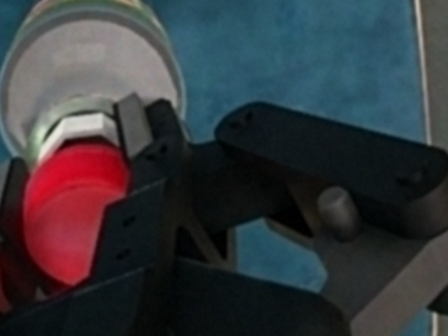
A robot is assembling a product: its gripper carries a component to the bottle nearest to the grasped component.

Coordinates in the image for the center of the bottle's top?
[88, 176]

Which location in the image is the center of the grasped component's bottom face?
[89, 202]

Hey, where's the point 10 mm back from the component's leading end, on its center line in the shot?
[89, 223]

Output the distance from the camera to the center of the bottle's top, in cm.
19.1 cm

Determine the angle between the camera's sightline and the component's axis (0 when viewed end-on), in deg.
29

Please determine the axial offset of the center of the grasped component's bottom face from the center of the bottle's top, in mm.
5

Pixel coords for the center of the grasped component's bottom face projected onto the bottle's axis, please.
[88, 184]

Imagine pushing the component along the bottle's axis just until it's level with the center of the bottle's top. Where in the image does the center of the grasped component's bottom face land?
[89, 194]

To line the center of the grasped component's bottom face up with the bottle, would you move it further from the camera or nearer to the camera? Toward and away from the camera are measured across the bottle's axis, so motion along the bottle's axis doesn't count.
Nearer

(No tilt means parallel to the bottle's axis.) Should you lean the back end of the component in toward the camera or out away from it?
toward

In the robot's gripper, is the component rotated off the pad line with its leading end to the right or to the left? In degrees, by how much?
0°

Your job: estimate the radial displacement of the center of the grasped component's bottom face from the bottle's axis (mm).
5
